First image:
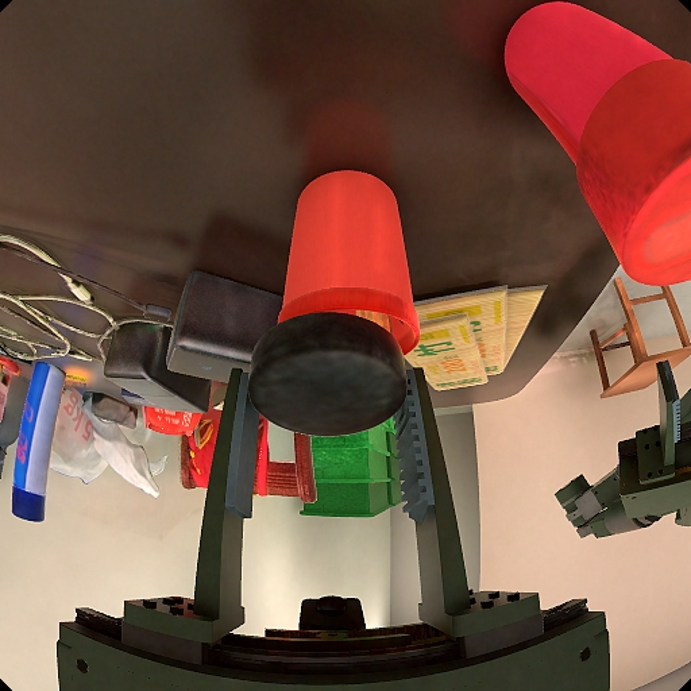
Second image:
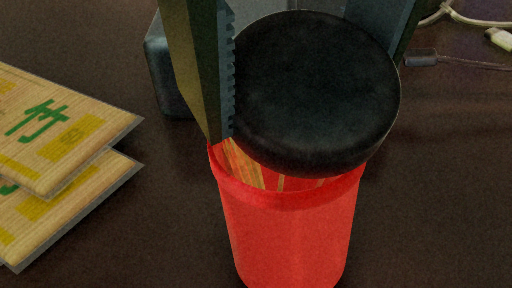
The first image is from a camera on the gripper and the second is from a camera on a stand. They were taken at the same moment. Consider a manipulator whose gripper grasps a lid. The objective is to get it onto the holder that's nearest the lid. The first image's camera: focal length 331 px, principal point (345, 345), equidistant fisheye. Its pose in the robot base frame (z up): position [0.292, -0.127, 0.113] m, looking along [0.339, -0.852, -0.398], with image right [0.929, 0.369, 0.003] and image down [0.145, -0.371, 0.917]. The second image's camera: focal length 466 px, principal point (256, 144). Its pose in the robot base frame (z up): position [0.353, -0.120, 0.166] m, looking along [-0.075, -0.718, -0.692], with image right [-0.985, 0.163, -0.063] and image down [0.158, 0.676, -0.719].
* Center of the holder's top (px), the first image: (348, 343)
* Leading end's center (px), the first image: (327, 370)
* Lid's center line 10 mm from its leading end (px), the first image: (327, 394)
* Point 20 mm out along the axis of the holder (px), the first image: (348, 398)
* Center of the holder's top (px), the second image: (286, 133)
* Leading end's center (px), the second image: (304, 100)
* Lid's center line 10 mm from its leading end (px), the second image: (311, 80)
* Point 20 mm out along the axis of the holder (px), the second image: (285, 81)
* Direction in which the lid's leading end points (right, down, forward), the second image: [-0.09, 0.47, 0.88]
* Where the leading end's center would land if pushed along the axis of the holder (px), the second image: (304, 124)
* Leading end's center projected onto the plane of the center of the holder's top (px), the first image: (328, 344)
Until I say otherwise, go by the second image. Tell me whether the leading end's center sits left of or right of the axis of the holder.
Right
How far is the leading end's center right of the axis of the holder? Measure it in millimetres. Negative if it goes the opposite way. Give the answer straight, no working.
5.6
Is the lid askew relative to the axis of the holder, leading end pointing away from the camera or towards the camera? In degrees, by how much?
Away, 18 degrees
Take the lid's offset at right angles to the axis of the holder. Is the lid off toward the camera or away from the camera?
away from the camera
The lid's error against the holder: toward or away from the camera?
Away
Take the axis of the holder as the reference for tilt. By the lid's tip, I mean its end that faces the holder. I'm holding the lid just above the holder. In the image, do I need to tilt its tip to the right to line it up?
Yes
